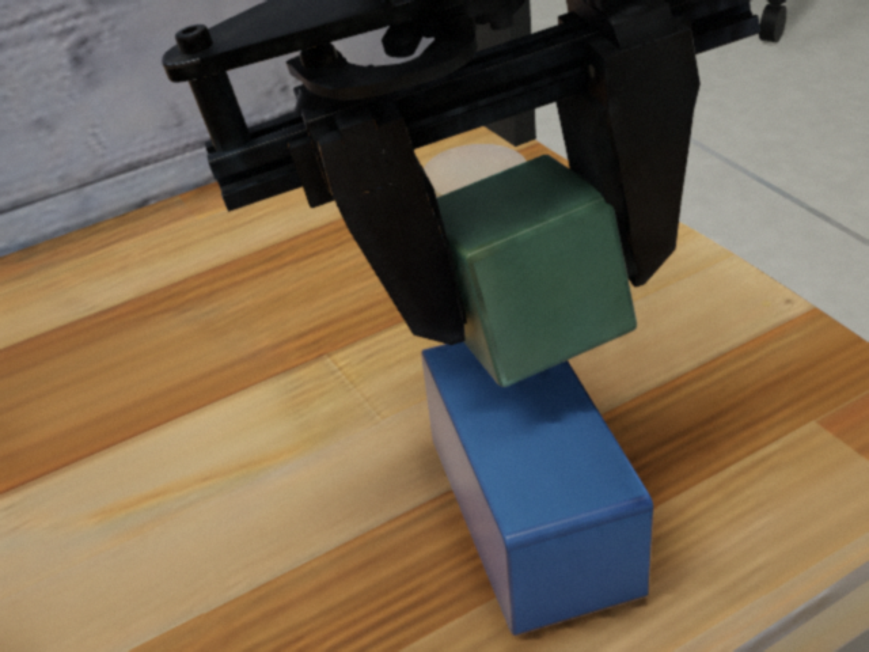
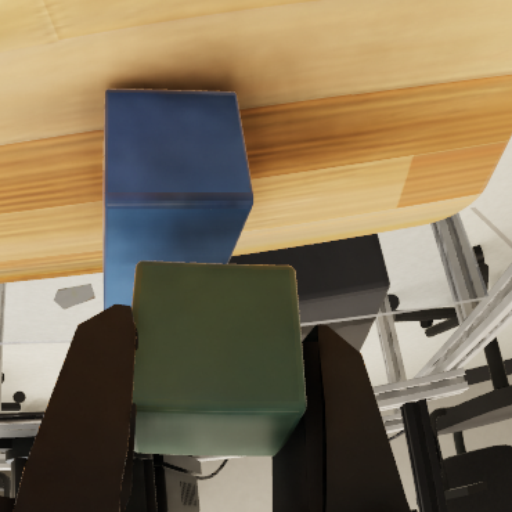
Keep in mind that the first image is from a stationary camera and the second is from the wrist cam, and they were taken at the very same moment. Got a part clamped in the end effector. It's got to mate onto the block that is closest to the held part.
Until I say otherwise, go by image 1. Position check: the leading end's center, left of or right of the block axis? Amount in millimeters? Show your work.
Leading end at (541, 329), block at (525, 416)
Gap along the axis ≈ 11.9 mm
Pushed straight on, it lands at (543, 374)
Its miss has a component of 19.7 px right
Scale that way ≈ 4.85 px/mm
Offset = 19.7 / 4.85 = 4.1 mm
Answer: Right, 4.1 mm
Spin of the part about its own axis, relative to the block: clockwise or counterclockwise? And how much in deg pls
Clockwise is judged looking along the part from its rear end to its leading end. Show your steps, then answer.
Across its leading end, its midline runs from (474, 358) to (606, 301)
Matched to the block, that would run from (472, 355) to (609, 304)
So it's rolled about 6° counterclockwise
Answer: Counterclockwise, 6°
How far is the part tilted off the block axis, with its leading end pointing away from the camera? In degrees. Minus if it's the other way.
-6
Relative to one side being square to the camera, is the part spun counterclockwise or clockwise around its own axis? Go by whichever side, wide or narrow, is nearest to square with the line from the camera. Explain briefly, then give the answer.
Across its leading end, its midline runs from (474, 358) to (606, 301)
Square to the camera, that would run from (469, 347) to (613, 311)
So it's rolled about 17° counterclockwise
Answer: Counterclockwise
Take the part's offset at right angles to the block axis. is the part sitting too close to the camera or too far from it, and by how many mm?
too far from the camera, 12.9 mm
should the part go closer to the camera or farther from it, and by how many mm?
closer to the camera, 12.9 mm
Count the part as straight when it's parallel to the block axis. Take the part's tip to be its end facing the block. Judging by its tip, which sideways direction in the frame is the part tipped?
Right
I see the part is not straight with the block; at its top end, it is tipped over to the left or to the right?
It is tipped to the left.
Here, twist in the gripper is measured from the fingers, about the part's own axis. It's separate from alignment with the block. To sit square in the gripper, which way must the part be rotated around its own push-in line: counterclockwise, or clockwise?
It must be rotated clockwise, by 7 degrees.
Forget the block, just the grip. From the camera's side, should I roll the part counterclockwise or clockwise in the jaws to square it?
clockwise
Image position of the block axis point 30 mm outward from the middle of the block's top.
(518, 297)
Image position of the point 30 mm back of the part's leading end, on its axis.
(508, 200)
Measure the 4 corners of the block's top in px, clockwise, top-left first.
(418, 347), (542, 316), (655, 500), (504, 543)
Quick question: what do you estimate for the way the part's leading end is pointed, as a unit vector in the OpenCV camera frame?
[0.26, 0.82, 0.51]
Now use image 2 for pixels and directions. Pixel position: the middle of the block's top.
(166, 270)
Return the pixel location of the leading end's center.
(212, 299)
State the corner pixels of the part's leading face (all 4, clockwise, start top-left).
(135, 256), (296, 261), (274, 333), (141, 328)
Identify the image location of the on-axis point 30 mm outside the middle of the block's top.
(175, 397)
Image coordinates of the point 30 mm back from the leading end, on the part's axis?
(210, 437)
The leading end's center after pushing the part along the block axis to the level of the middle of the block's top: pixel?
(206, 248)
